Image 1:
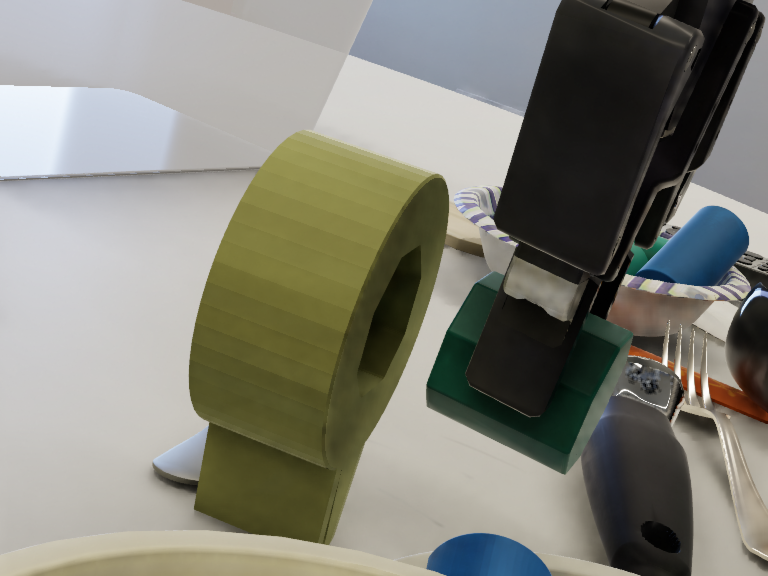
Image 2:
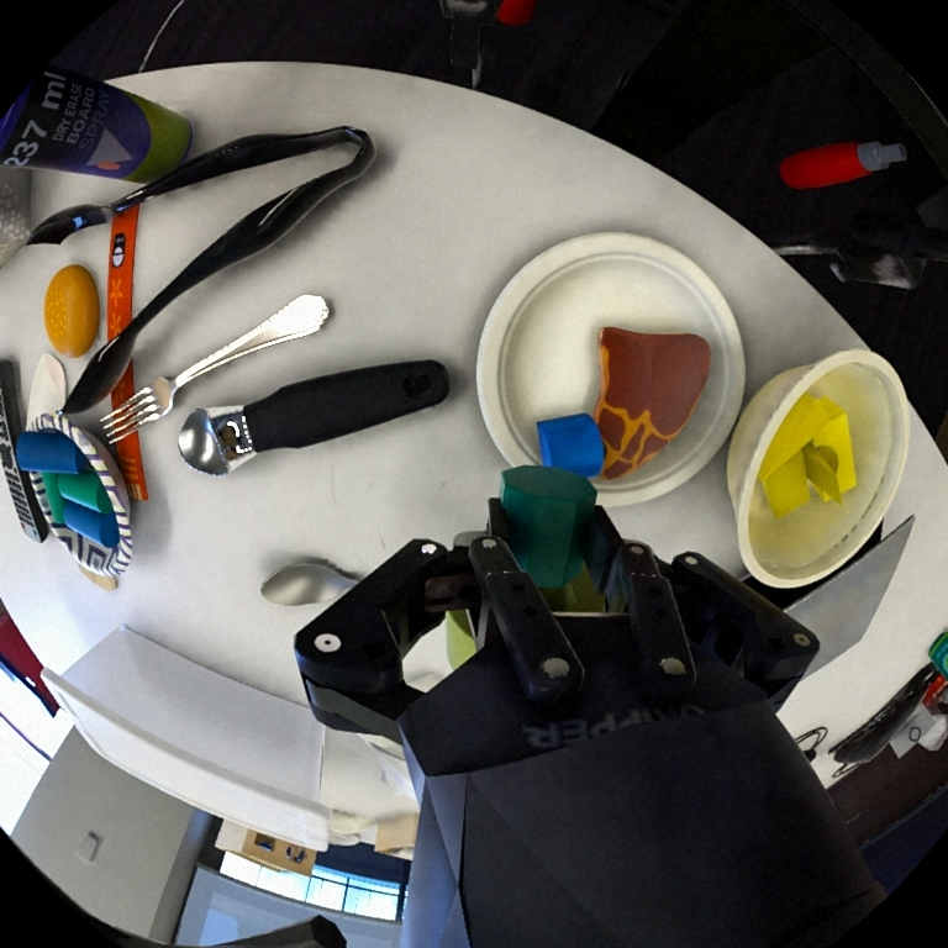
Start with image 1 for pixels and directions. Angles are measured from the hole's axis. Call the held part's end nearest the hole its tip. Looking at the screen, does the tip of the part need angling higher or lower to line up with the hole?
Lower
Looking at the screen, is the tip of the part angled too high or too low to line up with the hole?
Too high
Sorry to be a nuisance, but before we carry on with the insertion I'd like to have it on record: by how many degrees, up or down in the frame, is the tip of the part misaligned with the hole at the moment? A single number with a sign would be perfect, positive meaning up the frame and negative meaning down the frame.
+5°
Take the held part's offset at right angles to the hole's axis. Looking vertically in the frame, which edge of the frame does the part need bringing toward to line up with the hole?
The bottom edge
